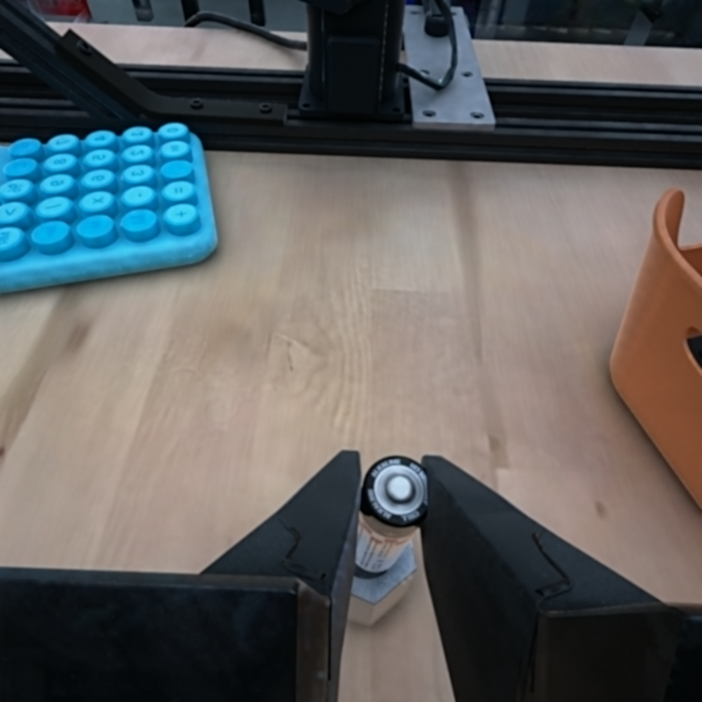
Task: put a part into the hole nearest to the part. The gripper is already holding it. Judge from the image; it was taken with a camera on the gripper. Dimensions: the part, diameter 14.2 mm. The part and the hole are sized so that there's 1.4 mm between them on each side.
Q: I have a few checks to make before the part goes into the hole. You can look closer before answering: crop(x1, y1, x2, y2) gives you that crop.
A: crop(320, 450, 490, 620)
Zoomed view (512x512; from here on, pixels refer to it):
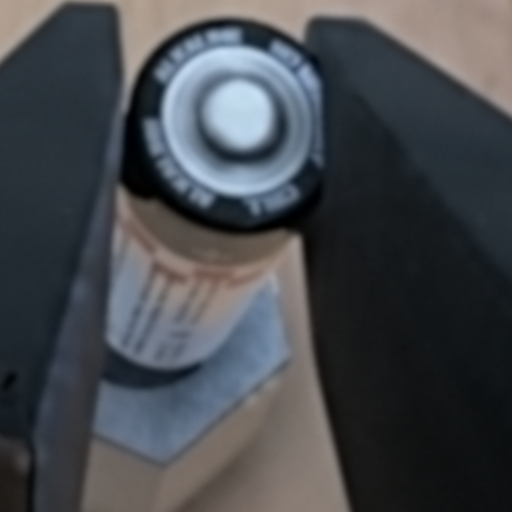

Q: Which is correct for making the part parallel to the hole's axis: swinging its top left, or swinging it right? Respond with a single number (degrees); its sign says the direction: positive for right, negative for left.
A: -3

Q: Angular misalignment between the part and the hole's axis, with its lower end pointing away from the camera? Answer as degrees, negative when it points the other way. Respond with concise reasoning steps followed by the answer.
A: Lower end at (163, 285)
50 mm back along its center line: (240, 113)
If it were straight, that would be at (211, 48)
The difference has a component of 56.5 px towards the camera
At about 14.56 px/mm, that's 56.5 / 14.56 = 3.9 mm
Its top leans asin(3.9 / 50) = 4° that way, so its lower end points away from the camera
Answer: 4

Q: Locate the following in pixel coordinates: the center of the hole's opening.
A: (139, 293)

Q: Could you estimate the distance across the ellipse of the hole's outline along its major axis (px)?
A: 187 px

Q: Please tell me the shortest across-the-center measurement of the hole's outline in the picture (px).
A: 179 px

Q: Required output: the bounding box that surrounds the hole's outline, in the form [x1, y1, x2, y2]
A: [49, 204, 229, 390]

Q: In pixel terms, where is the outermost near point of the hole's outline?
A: (122, 388)

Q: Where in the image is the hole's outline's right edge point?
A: (228, 313)

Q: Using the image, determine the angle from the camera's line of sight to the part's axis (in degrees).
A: 13°

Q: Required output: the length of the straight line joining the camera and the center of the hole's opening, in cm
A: 15.4 cm

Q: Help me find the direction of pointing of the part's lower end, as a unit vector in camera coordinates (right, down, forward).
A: [-0.06, 0.54, 0.84]

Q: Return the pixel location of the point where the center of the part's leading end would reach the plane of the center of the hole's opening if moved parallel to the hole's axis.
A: (160, 301)
